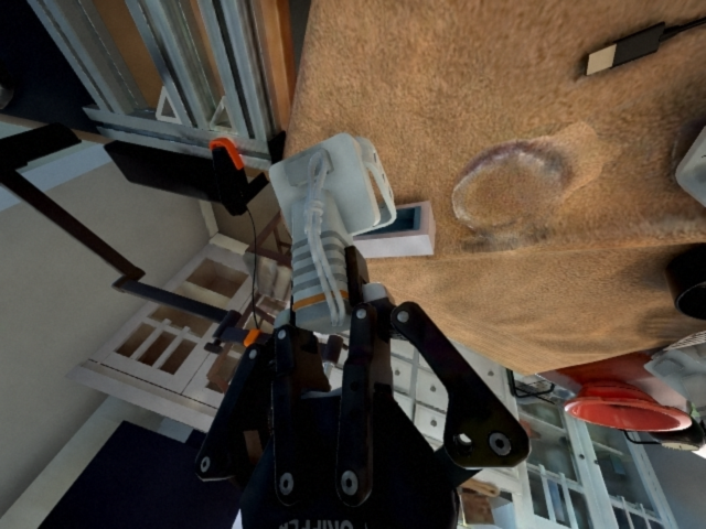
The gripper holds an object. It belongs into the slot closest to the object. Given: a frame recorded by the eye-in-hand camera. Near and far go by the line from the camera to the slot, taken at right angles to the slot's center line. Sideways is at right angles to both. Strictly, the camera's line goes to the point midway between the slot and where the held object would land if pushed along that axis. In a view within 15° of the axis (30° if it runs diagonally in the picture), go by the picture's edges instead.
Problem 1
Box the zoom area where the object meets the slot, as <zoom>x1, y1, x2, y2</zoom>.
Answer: <zoom>230, 30, 520, 320</zoom>
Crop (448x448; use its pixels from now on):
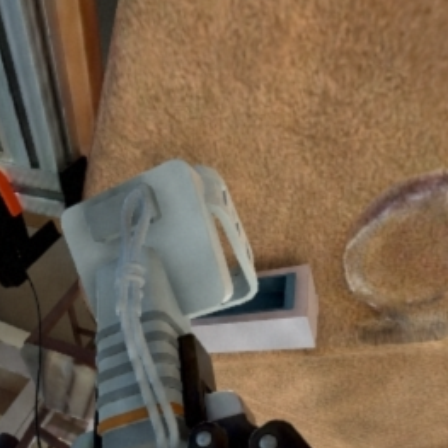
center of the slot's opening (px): (229, 298)
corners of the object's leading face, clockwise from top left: (157, 297), (245, 267), (251, 301), (158, 329)
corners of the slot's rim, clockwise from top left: (184, 290), (286, 275), (283, 307), (177, 318)
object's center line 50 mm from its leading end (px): (163, 245)
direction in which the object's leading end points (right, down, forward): [0.40, 0.39, 0.83]
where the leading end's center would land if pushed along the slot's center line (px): (215, 322)

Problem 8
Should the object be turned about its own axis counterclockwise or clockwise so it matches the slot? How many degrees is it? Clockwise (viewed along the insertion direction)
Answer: clockwise, 13 deg

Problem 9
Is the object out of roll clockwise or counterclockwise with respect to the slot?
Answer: counterclockwise

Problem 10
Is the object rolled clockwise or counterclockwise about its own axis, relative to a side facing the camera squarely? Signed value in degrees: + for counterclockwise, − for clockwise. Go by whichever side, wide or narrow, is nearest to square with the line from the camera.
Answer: -23

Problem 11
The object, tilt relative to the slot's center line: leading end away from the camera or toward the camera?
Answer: away

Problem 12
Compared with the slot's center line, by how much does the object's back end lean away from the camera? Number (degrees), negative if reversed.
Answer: -5

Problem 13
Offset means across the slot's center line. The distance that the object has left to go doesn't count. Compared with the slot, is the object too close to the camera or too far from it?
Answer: Too close

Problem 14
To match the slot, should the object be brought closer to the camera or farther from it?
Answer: Farther
